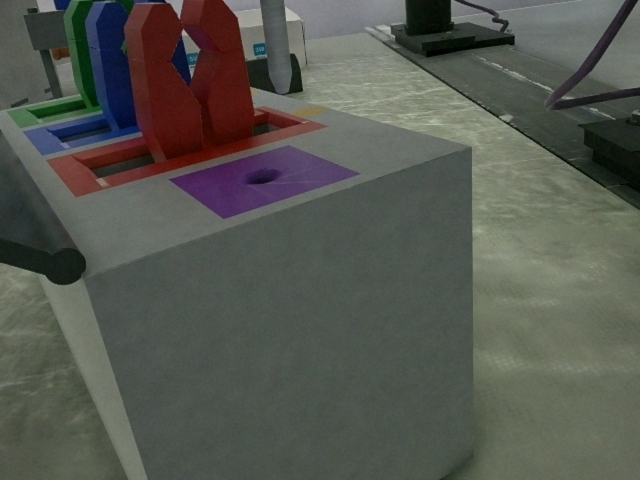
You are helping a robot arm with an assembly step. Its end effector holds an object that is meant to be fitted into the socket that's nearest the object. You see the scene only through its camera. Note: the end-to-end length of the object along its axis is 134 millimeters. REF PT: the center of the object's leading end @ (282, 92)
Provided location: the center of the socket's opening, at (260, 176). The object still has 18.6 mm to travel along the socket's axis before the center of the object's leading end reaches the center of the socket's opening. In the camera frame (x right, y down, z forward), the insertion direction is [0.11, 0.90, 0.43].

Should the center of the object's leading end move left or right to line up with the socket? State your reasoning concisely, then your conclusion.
Bottom at (282, 92), socket at (260, 176)
Gap along the axis ≈ 18.6 mm
Pushed straight in, it lands at (293, 171)
Its miss has a component of 33.2 px right
Scale that way ≈ 4.25 px/mm
Offset = 33.2 / 4.25 = 7.8 mm
Final answer: left

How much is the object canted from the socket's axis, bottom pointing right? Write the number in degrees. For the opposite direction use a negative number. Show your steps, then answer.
Bottom at (282, 92)
10 mm back along its center line: (277, 46)
If it were straight, that would be at (276, 46)
The difference has a component of 0.9 px right
At about 4.63 px/mm, that's 0.9 / 4.63 = 0.2 mm
Its back end leans asin(0.2 / 10) = 1° that way, so its bottom points left
Final answer: -1

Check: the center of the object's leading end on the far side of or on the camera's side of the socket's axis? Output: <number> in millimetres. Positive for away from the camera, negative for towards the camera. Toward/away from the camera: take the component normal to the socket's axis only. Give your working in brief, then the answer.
Bottom at (282, 92), socket at (260, 176)
Gap along the axis ≈ 18.6 mm
Pushed straight in, it lands at (293, 171)
Its miss has a component of 1.0 px away from the camera
Scale that way ≈ 1.38 px/mm
Offset = 1.0 / 1.38 = 0.7 mm
Final answer: +0.7

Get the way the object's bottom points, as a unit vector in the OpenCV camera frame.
[0.09, 0.87, 0.48]

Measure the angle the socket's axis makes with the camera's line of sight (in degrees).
71°
